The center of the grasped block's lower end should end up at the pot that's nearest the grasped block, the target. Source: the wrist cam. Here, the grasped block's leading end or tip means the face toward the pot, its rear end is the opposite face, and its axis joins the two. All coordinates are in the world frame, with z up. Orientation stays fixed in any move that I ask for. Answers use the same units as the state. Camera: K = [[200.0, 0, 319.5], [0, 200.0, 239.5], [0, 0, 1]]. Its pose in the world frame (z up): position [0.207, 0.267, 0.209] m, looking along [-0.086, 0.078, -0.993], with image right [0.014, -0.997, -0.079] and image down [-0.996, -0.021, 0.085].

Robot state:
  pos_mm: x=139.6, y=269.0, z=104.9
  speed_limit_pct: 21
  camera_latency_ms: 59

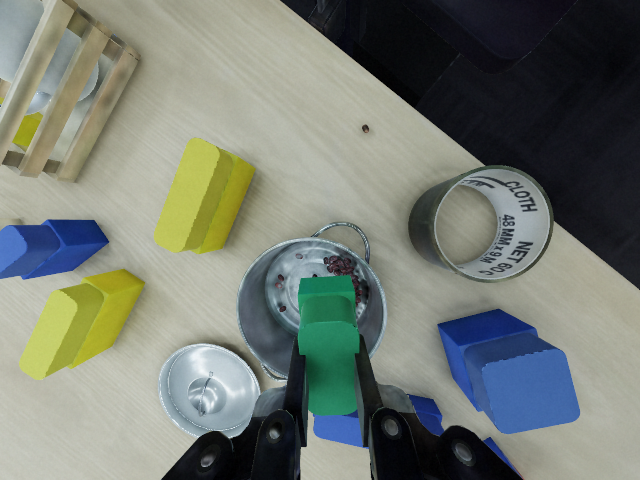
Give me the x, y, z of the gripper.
x=139.6, y=269.0, z=104.9

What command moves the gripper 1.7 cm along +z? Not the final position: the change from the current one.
x=0.0, y=0.0, z=17.0
